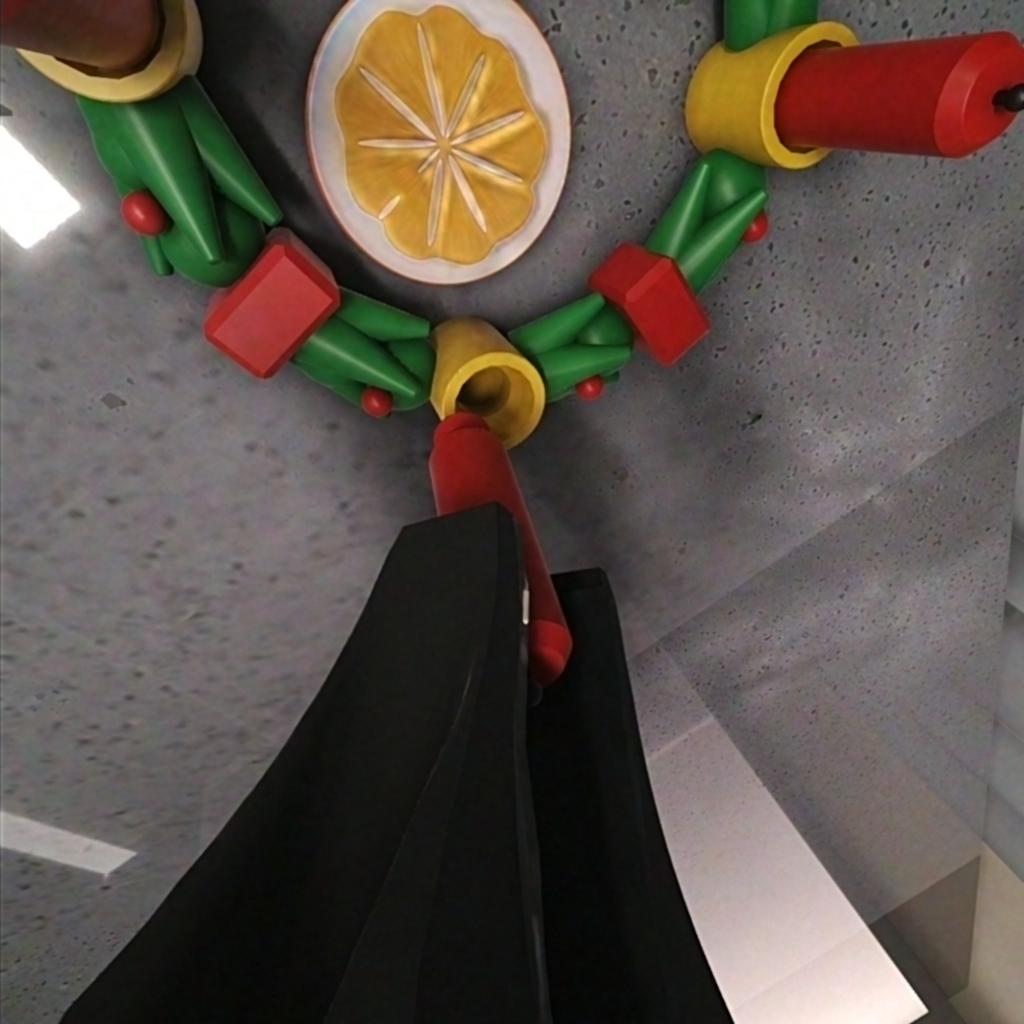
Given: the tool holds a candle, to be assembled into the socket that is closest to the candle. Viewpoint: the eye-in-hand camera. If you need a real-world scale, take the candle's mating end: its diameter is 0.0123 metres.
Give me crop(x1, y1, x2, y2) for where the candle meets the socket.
crop(280, 270, 580, 570)
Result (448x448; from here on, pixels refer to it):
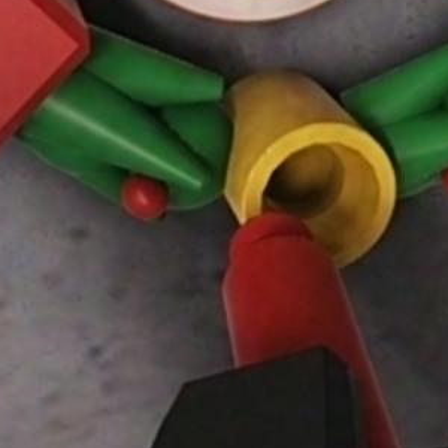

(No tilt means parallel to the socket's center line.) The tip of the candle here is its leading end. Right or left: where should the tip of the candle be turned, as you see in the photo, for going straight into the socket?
left

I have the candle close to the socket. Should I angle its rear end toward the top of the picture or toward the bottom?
Top

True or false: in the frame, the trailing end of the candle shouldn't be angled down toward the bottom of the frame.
True

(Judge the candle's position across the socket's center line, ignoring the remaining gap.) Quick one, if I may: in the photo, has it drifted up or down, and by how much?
Down, 3.5 mm

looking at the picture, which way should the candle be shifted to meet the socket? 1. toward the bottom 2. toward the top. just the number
2
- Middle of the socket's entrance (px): (321, 202)
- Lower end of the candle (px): (270, 244)
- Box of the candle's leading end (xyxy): [229, 207, 312, 278]
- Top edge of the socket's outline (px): (320, 142)
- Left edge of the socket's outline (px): (260, 211)
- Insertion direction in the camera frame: [-0.32, -0.54, 0.78]
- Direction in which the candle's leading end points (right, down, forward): [-0.21, -0.65, 0.73]
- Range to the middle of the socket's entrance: 13.4 cm
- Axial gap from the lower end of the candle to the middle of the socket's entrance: 3.9 mm
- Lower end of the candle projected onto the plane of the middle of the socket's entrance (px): (264, 232)
